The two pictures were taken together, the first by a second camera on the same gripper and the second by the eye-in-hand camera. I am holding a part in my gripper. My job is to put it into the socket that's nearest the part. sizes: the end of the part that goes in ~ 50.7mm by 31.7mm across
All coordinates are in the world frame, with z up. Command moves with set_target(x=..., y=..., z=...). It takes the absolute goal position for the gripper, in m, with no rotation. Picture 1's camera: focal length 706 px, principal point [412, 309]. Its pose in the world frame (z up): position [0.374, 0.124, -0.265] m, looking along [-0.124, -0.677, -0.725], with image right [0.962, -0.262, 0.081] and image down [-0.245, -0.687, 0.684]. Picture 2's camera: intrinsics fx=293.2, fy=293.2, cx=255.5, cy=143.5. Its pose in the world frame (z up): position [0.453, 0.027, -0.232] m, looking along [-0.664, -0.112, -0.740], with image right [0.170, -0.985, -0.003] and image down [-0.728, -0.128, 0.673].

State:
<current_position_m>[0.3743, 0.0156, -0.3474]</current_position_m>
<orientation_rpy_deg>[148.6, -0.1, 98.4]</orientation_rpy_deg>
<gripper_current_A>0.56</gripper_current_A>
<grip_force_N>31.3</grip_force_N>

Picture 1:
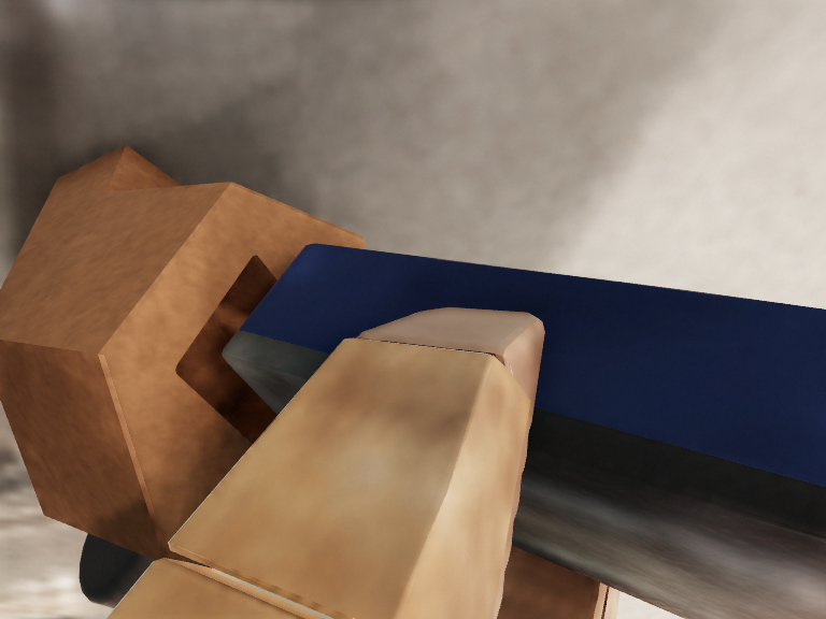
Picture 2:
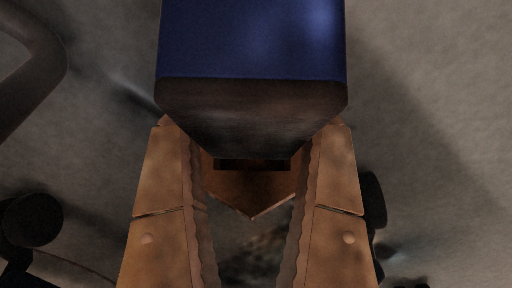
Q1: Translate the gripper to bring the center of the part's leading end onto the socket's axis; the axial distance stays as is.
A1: set_target(x=0.3717, y=0.0148, z=-0.3428)
